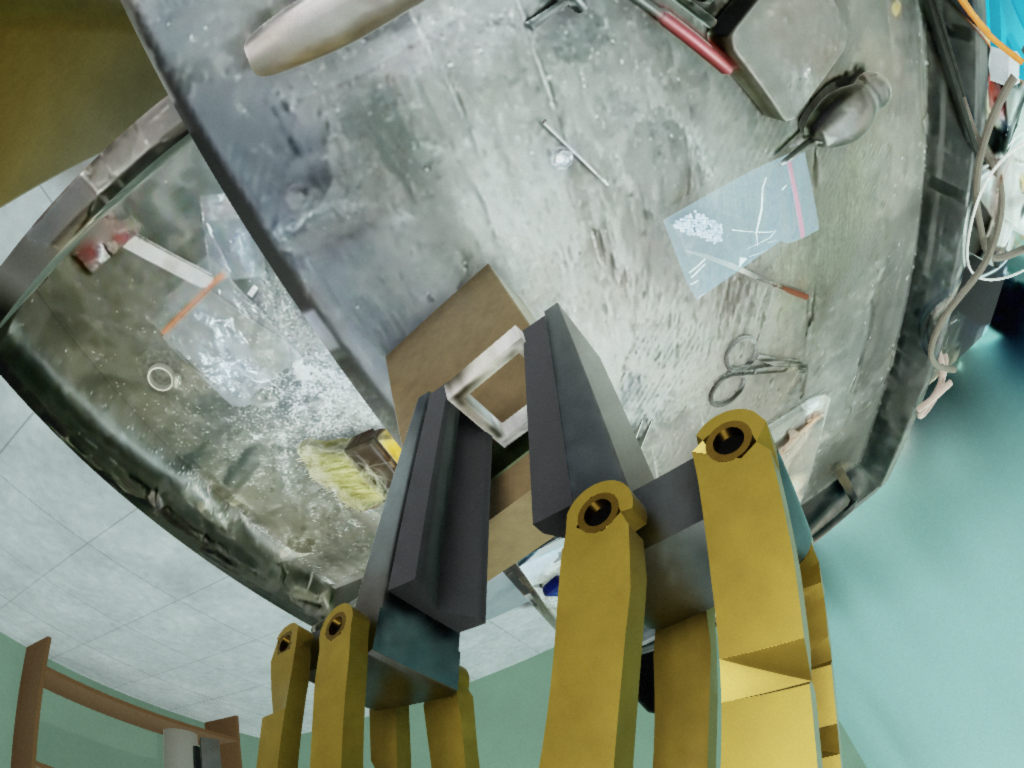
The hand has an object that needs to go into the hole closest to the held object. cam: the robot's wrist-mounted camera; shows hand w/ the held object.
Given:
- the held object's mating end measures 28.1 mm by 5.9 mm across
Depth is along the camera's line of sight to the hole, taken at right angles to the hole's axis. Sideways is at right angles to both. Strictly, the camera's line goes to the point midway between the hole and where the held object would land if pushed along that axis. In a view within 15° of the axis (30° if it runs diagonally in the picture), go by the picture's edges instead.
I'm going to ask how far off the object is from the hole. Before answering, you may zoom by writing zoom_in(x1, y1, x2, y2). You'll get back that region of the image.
zoom_in(350, 270, 650, 570)
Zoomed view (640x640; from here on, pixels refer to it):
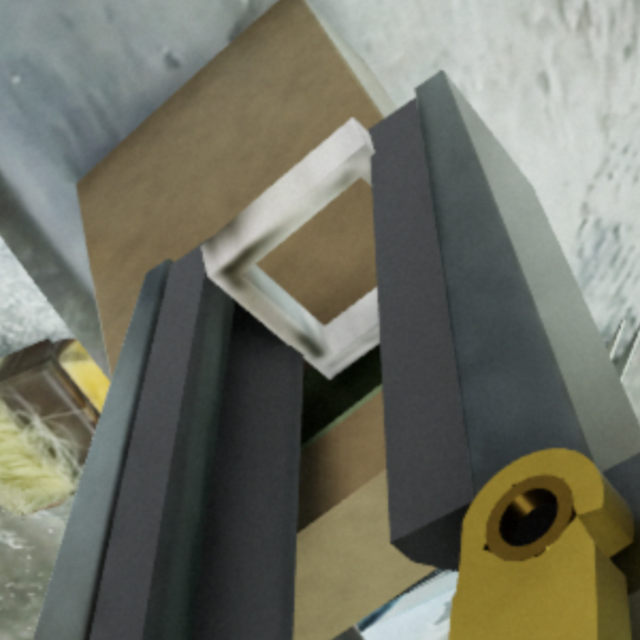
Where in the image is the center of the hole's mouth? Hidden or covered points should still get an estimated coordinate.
[339, 384]
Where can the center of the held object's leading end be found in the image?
[400, 309]
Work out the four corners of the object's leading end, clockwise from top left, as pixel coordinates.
[320, 350], [472, 237], [486, 264], [329, 379]
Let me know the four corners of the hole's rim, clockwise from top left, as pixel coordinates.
[247, 425], [414, 292], [440, 337], [264, 474]
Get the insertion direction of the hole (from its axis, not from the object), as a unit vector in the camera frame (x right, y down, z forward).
[0.58, 0.51, 0.63]
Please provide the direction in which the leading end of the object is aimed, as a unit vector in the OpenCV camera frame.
[0.60, 0.51, 0.62]
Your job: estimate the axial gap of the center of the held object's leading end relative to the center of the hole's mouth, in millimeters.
0.5
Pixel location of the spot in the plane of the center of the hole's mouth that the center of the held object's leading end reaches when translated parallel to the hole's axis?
[402, 310]
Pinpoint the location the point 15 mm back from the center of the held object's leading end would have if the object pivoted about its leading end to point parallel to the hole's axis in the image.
[337, 255]
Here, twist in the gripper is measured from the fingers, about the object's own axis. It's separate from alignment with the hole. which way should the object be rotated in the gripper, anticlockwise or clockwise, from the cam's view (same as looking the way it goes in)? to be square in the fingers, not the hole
clockwise
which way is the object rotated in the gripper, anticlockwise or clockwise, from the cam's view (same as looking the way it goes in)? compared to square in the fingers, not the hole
anticlockwise
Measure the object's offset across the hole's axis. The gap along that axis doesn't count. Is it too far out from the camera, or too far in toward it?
Too far in toward the camera, 0.7 mm.
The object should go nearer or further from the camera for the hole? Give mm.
Further, 0.7 mm.
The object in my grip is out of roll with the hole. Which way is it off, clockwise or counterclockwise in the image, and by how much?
Clockwise, by 4°.
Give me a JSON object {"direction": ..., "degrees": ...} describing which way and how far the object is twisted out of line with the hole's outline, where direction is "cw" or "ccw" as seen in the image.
{"direction": "cw", "degrees": 4}
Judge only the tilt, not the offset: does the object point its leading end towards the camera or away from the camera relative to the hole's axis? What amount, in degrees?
1° towards
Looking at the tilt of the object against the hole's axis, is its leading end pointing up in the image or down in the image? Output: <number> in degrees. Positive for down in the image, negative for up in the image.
-1
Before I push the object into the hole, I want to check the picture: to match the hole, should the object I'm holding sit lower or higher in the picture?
lower
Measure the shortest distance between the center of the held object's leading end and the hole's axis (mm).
13.6
